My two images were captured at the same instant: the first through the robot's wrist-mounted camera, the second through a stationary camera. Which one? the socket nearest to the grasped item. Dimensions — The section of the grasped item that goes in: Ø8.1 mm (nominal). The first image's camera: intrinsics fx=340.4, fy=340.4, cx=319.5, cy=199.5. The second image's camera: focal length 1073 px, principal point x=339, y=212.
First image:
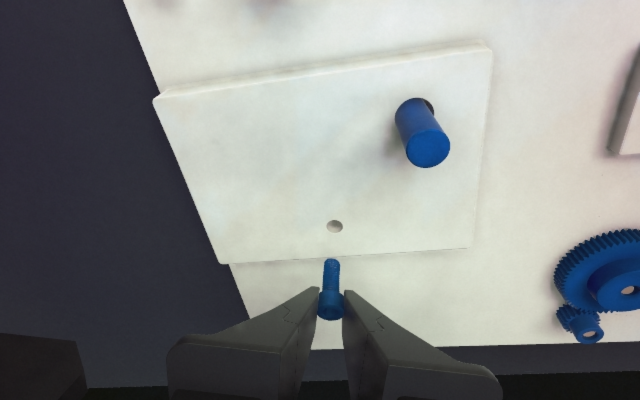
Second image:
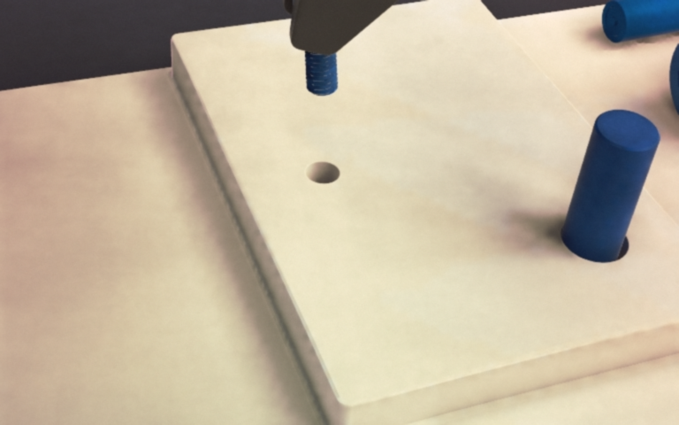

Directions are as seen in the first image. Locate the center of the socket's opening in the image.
x=334, y=226

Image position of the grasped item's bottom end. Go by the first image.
x=332, y=263

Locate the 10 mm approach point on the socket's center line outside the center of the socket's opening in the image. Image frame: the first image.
x=333, y=238

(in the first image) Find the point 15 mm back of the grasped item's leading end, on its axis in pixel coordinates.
x=331, y=288

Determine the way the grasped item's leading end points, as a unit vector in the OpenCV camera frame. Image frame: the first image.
[0.06, -0.63, 0.78]

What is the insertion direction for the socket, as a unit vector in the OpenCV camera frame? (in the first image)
[0.07, -0.55, 0.83]

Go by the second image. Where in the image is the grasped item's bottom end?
x=322, y=87

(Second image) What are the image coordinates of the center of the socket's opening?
x=322, y=172

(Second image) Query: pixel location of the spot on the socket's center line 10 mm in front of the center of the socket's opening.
x=324, y=142

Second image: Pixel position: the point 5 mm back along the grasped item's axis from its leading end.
x=321, y=71

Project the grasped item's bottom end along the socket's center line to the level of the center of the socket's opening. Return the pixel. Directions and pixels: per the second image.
x=316, y=172

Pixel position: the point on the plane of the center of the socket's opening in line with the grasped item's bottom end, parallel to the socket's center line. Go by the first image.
x=334, y=229

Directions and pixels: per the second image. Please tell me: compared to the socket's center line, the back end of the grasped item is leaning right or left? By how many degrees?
5.2 degrees left

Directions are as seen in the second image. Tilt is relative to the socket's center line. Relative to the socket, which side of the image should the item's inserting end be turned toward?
Left

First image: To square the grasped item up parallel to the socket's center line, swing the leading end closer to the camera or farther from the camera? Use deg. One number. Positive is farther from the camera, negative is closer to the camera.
5.5

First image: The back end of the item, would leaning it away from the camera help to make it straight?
No
